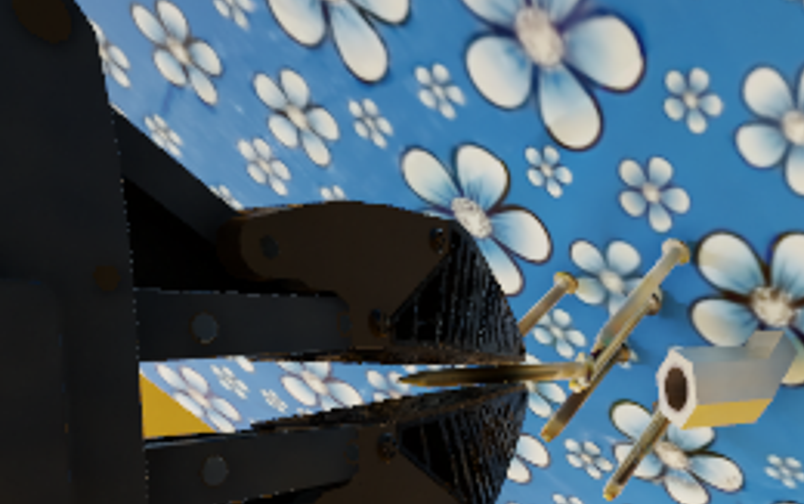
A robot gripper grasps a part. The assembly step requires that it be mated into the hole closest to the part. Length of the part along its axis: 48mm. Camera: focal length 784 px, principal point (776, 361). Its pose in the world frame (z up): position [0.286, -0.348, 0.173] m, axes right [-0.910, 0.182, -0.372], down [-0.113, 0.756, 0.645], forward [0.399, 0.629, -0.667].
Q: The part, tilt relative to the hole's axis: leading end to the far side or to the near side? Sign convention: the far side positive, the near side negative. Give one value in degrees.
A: -4
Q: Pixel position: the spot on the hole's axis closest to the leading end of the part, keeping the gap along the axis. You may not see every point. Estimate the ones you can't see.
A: (590, 394)
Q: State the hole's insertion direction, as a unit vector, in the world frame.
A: [-0.46, 0.50, -0.73]
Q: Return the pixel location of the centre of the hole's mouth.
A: (676, 388)
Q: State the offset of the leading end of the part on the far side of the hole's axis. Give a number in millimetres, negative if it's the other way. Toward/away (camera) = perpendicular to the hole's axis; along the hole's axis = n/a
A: -1.7
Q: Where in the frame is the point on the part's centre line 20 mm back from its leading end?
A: (516, 373)
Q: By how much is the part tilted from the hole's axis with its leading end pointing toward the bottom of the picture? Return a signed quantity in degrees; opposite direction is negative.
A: -1
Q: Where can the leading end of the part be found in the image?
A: (591, 368)
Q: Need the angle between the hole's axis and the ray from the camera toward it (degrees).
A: 59
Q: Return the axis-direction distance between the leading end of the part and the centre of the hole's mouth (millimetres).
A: 27.0
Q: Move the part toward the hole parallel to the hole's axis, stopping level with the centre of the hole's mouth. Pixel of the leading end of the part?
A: (677, 364)
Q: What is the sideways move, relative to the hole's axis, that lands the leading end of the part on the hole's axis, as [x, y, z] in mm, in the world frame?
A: [0.3, 6.1, 4.0]
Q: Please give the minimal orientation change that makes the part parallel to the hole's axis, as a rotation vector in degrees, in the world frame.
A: [1, -3, -3]
